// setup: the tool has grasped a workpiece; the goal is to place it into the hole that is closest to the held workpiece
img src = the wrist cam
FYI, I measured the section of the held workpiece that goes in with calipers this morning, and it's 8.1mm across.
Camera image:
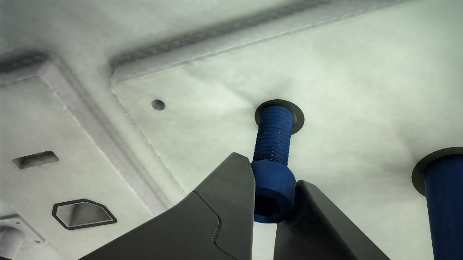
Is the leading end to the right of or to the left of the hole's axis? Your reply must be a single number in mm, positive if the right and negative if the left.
-0.7

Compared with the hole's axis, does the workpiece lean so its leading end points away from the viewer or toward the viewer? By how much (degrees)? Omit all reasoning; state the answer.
1 degree toward

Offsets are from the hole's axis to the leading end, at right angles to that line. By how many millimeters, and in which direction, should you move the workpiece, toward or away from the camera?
1.5 mm away from the camera

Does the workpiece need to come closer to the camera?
No.

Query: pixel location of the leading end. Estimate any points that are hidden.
(276, 117)

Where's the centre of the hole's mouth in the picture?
(279, 118)

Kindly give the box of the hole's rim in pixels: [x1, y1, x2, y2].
[262, 105, 296, 131]

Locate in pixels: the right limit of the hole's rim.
(296, 121)

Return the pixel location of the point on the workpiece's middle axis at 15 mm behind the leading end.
(270, 161)

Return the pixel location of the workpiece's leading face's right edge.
(292, 119)

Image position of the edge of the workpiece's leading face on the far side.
(274, 129)

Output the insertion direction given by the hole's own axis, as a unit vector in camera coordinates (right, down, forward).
[0.16, -0.68, 0.71]

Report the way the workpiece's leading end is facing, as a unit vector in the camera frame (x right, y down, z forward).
[0.16, -0.69, 0.70]

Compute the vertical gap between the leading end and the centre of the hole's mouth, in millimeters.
1.5

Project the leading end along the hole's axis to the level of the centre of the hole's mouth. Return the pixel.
(277, 113)

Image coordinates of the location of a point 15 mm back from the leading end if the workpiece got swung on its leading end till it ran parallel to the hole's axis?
(270, 160)
